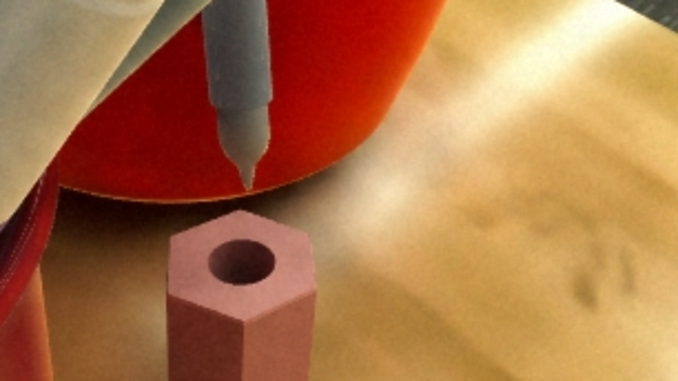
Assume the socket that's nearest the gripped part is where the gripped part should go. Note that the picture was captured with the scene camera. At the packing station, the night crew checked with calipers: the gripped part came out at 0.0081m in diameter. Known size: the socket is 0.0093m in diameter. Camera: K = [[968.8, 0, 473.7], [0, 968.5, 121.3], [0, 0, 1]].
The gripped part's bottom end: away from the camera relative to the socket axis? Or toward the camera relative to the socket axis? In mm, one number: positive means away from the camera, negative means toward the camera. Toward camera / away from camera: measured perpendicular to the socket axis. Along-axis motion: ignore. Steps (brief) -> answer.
Lower end at (248, 189), socket at (241, 261)
Gap along the axis ≈ 9.1 mm
Pushed straight in, it lands at (246, 238)
Its miss has a component of 23.0 px away from the camera
Scale that way ≈ 4.8 px/mm
Offset = 23.0 / 4.8 = 4.8 mm
=> 4.8
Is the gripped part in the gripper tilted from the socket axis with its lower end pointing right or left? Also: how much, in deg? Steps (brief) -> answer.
Lower end at (248, 189)
20 mm back along its center line: (237, 55)
If it were straight, that would be at (253, 67)
The difference has a component of 15.9 px left
At about 7.98 px/mm, that's 15.9 / 7.98 = 2.0 mm
Its back end leans asin(2.0 / 20) = 6° that way, so its lower end points right
=> Right, 6 deg
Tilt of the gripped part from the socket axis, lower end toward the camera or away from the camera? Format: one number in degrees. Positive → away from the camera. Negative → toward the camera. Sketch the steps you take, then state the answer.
Lower end at (248, 189)
20 mm back along its center line: (237, 55)
If it were straight, that would be at (253, 67)
The difference has a component of 13.6 px away from the camera
At about 4.09 px/mm, that's 13.6 / 4.09 = 3.3 mm
Its back end leans asin(3.3 / 20) = 9° that way, so its lower end points toward the camera
=> -9
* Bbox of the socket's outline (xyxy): [207, 239, 275, 285]
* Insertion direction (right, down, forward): [-0.16, 0.82, 0.56]
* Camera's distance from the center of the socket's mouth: 14.1 cm
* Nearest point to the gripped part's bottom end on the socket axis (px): (243, 212)
